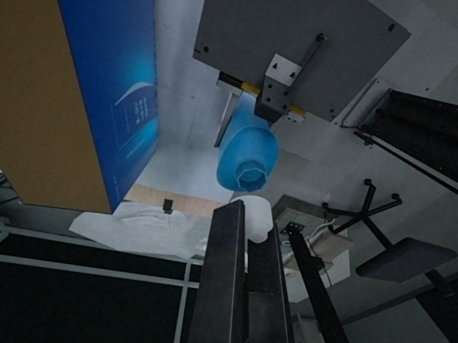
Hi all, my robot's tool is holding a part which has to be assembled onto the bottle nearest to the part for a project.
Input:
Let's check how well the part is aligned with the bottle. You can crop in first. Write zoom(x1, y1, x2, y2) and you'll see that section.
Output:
zoom(170, 130, 310, 270)
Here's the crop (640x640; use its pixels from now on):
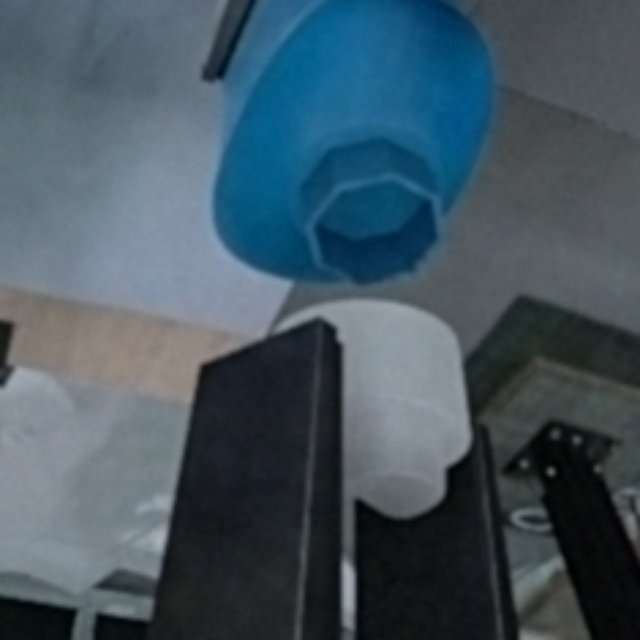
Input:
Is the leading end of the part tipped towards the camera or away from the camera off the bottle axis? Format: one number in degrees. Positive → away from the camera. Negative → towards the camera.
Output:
-12
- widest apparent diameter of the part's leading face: 188 px
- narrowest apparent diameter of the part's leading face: 94 px
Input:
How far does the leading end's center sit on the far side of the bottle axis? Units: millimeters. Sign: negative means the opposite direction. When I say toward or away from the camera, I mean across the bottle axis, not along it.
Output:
+7
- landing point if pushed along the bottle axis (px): (348, 269)
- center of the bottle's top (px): (375, 232)
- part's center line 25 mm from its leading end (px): (364, 502)
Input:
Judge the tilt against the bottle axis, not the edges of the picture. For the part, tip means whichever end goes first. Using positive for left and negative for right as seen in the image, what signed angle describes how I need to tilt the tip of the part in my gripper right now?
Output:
9°
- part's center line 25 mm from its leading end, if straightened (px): (385, 482)
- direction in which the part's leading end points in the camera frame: [0.07, -0.76, 0.65]
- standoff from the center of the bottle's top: 21 mm
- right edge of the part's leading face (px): (458, 347)
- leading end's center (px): (362, 351)
